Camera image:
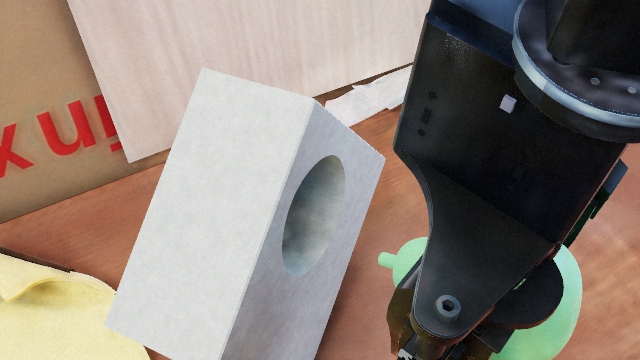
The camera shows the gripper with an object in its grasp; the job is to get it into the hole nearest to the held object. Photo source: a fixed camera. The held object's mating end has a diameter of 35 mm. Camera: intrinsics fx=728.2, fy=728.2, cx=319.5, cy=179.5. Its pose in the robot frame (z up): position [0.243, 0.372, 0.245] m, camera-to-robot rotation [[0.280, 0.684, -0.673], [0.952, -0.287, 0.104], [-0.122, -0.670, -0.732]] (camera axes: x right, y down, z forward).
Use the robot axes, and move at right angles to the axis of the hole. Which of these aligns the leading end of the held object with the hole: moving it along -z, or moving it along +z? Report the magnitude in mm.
8.6 mm +z
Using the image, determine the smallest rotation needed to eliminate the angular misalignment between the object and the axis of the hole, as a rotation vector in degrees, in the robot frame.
[-4, 4, 0]
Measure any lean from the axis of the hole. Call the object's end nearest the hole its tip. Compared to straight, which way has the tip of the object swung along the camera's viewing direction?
Away from the camera
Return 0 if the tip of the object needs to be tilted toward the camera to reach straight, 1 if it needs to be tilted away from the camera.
0
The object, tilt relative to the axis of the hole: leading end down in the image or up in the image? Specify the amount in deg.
4° down
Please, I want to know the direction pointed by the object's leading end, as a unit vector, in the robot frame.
[-0.70, -0.70, -0.11]
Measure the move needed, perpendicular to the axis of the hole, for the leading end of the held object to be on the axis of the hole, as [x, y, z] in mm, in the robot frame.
[-0.8, 0.8, 8.6]
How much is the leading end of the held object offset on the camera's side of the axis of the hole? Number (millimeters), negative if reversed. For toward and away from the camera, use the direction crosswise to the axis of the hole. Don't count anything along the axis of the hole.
-6.6
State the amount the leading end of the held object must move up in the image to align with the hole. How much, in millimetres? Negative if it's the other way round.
+5.6
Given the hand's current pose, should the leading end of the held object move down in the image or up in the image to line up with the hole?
Up
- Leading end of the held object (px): [379, 258]
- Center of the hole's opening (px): [315, 216]
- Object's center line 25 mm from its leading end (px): [454, 279]
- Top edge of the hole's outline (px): [336, 156]
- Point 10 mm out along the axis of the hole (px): [343, 225]
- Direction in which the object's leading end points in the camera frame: [-0.85, -0.21, 0.48]
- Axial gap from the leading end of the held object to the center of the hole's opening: 22.8 mm
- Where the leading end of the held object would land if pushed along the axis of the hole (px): [317, 235]
